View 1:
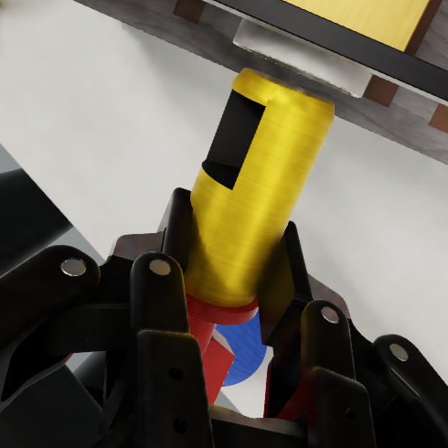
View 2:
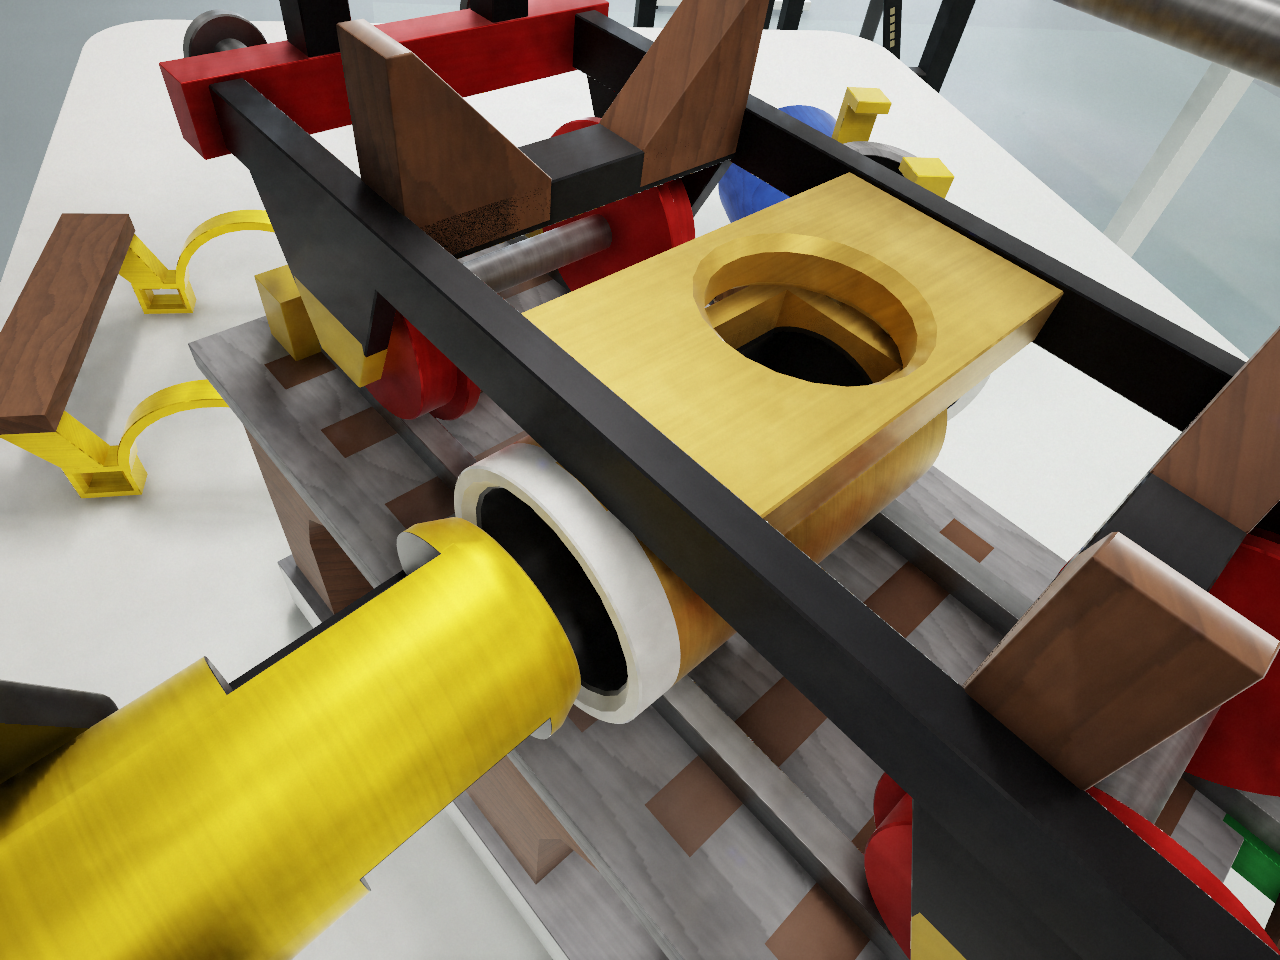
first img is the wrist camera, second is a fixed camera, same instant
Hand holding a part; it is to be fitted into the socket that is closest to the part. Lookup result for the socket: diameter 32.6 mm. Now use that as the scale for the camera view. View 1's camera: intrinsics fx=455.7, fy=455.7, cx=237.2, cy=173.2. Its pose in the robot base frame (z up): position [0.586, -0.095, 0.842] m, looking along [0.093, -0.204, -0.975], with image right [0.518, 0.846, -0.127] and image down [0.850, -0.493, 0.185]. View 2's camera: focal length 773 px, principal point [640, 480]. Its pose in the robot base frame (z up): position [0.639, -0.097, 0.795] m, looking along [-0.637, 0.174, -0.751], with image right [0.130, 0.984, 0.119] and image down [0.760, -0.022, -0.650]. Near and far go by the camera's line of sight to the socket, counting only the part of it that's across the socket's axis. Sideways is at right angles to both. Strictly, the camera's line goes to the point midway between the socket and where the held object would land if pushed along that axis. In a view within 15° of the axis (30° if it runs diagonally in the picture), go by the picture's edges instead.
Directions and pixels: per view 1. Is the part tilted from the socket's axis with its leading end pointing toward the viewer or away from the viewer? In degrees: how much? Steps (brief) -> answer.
Leading end at [289, 85]
50 mm back along its center line: [229, 232]
If it were straight, that would be at [224, 232]
The difference has a component of 2.0 px away from the viewer
At about 1.12 px/mm, that's 2.0 / 1.12 = 1.8 mm
Its tail end leans asin(1.8 / 50) = 2° that way, so its leading end points toward the viewer
Answer: toward, 2°

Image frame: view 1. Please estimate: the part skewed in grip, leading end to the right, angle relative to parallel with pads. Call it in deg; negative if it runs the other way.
0

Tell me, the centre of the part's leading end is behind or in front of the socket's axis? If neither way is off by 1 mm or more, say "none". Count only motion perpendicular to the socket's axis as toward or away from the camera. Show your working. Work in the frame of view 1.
View 1: leading end at [289, 85], socket at [296, 69]
View 2: leading end at [510, 607], socket at [540, 597]
Let g be the gap along the axis, d the offset away from view 1's camera, and s the offset to the right in view 1
s ≈ 0.0 mm
In view 1 it looks 4.9 mm out along the axis: 1.0 g + 0.02 d = 4.9
In view 2 it looks -1.1 mm across the axis (down is positive): 0.41 d + 0.91 s = -1.1
Solving: g = 5.0 mm, d = -2.7 mm
Answer: in front

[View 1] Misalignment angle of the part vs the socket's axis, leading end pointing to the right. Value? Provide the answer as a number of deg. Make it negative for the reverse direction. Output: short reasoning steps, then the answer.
Leading end at [289, 85]
50 mm back along its center line: [229, 232]
If it were straight, that would be at [224, 232]
The difference has a component of 4.4 px to the right
At about 3.12 px/mm, that's 4.4 / 3.12 = 1.4 mm
Its tail end leans asin(1.4 / 50) = 2° that way, so its leading end points to the left
Answer: -2
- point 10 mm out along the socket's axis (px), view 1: [282, 100]
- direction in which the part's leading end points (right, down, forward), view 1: [0.36, -0.89, -0.27]
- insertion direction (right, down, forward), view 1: [0.39, -0.89, -0.24]
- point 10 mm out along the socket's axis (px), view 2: [479, 638]
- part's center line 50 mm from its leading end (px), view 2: [116, 898]
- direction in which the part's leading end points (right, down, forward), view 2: [0.71, -0.51, 0.48]
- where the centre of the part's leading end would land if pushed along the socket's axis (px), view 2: [540, 587]
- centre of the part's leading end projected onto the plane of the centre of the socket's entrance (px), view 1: [296, 69]

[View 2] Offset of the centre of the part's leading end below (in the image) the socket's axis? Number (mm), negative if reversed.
-1.1
